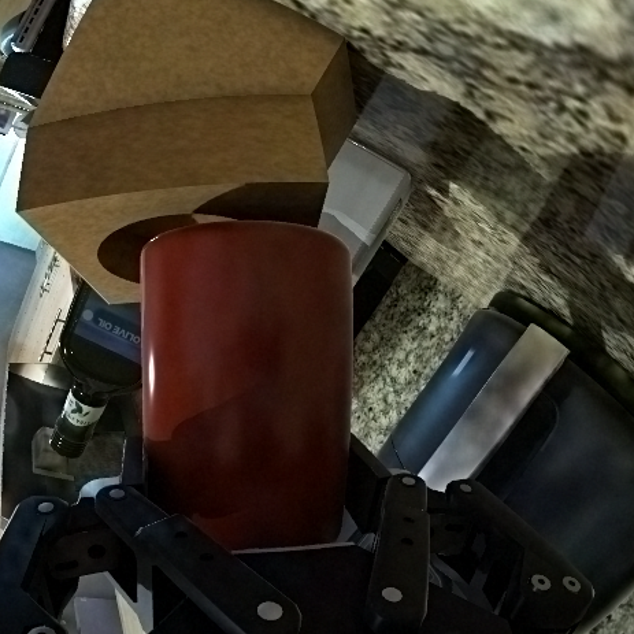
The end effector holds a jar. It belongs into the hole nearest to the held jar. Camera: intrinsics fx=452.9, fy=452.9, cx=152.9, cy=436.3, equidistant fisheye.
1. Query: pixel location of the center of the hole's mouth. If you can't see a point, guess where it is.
(188, 257)
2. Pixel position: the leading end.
(245, 245)
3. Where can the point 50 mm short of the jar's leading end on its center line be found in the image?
(247, 388)
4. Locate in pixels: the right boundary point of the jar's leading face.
(342, 248)
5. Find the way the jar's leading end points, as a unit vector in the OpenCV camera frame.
[-0.02, -0.98, -0.19]
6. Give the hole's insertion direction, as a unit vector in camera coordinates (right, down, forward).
[0.00, -1.00, 0.03]
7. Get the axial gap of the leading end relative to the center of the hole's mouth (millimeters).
7.5 mm
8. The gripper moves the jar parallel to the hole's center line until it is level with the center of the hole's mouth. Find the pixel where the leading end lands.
(243, 226)
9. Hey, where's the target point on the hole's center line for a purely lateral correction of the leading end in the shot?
(188, 274)
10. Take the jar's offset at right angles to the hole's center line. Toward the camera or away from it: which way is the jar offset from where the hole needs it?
Toward
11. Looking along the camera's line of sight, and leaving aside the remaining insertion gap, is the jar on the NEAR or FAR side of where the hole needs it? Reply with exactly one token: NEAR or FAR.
NEAR
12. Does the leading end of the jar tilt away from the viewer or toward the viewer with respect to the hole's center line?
toward
